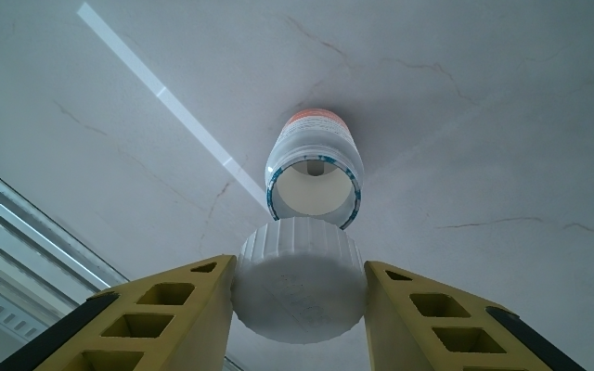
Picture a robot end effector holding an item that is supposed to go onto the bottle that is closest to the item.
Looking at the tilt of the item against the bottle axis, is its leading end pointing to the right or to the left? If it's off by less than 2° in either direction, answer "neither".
Left

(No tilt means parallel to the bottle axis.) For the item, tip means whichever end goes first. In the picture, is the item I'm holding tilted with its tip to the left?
Yes

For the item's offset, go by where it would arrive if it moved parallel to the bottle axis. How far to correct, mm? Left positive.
-3.3 mm

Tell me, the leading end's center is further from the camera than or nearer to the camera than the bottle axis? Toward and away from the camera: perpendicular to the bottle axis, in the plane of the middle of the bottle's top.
Further

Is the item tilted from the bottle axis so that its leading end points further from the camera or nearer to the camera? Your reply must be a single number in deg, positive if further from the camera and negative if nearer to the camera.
-5

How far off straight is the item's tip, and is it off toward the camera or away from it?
5°, toward the camera
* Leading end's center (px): (299, 266)
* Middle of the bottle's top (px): (313, 200)
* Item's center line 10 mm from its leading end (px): (299, 289)
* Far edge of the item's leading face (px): (297, 307)
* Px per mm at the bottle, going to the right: 2.7
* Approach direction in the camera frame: [0.07, -0.41, 0.91]
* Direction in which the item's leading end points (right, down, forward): [0.01, -0.49, 0.87]
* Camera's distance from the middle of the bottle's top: 10.8 cm
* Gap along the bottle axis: 18.0 mm
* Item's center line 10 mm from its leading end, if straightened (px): (297, 287)
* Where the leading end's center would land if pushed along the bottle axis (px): (302, 236)
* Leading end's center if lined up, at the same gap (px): (312, 226)
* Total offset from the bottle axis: 16.7 mm
